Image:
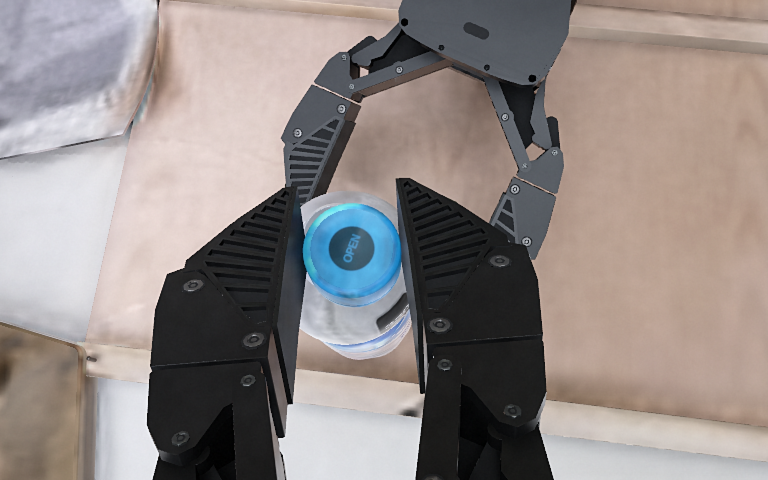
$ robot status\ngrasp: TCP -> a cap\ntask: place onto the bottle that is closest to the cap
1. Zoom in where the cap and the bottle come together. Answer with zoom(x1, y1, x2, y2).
zoom(250, 180, 440, 370)
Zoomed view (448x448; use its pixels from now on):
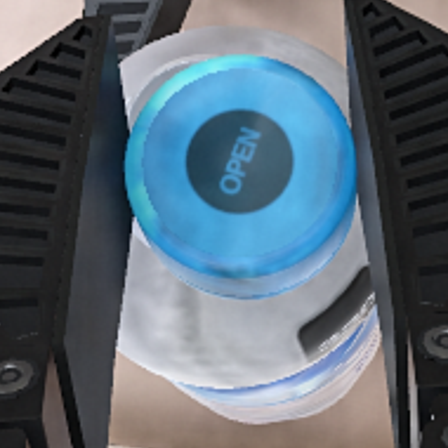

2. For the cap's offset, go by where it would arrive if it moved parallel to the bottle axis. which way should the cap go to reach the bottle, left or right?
left

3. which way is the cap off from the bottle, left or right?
right

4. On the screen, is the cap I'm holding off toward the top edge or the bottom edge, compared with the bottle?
bottom

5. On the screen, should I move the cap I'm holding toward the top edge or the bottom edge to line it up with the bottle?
top

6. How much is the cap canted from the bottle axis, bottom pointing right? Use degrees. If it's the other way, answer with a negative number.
-0.3
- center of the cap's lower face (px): (246, 191)
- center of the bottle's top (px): (203, 135)
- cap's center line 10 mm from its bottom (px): (242, 174)
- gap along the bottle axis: 5.3 mm
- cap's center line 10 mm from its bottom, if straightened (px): (242, 176)
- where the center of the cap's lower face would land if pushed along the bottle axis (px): (248, 199)
